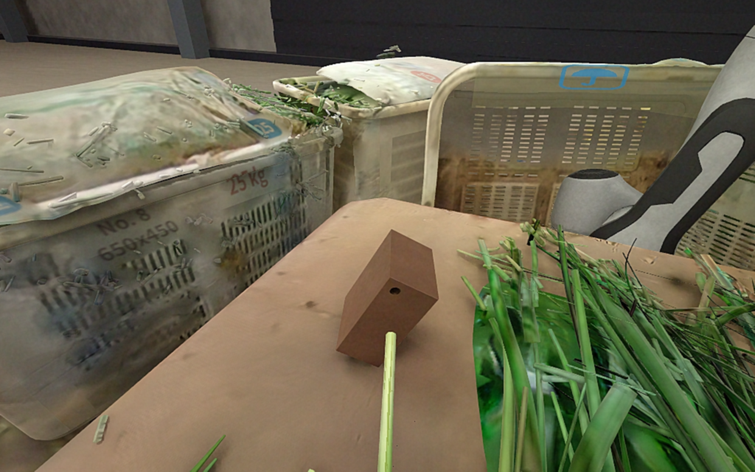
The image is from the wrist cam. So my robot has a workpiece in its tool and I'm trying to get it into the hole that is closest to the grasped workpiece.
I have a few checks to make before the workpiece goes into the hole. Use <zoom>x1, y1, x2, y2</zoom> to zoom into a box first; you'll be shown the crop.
<zoom>320, 260, 460, 400</zoom>
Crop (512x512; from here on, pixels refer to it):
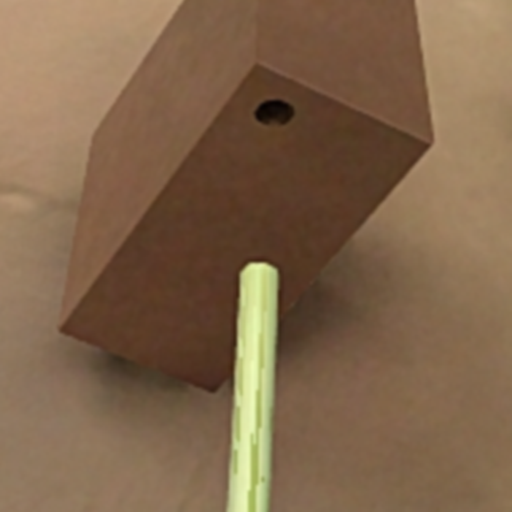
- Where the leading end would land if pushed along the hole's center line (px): (262, 150)
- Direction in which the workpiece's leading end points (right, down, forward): [0.07, -0.52, 0.85]
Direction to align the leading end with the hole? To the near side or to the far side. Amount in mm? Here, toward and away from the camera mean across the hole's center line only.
Near side, 7 mm
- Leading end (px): (259, 268)
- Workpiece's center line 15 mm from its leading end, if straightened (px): (257, 362)
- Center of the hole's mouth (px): (274, 113)
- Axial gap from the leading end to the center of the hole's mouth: 22 mm
